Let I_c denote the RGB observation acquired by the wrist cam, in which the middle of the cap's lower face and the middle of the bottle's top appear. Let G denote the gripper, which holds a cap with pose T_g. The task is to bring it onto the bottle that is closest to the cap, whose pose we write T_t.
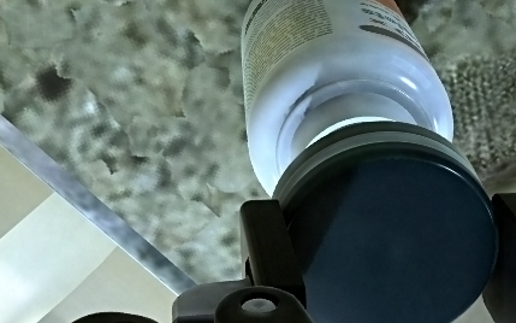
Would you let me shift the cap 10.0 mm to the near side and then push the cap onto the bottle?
Not yet. That move goes the wrong way. Move the cap 10.0 mm to the far side. Then slide it straight on.
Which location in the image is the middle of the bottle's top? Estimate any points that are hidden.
(364, 182)
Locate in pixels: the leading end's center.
(374, 219)
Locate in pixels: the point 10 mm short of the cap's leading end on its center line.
(383, 246)
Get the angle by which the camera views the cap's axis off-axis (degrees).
30 deg
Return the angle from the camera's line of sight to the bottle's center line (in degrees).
28 deg
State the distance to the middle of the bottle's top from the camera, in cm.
21.1 cm
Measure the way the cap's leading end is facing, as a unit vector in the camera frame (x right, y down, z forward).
[-0.02, -0.48, 0.88]
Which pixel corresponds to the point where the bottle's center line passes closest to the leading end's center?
(388, 262)
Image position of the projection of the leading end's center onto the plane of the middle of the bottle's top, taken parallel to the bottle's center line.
(351, 143)
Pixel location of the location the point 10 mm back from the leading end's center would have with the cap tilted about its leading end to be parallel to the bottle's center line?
(383, 247)
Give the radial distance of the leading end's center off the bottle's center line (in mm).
10.0 mm
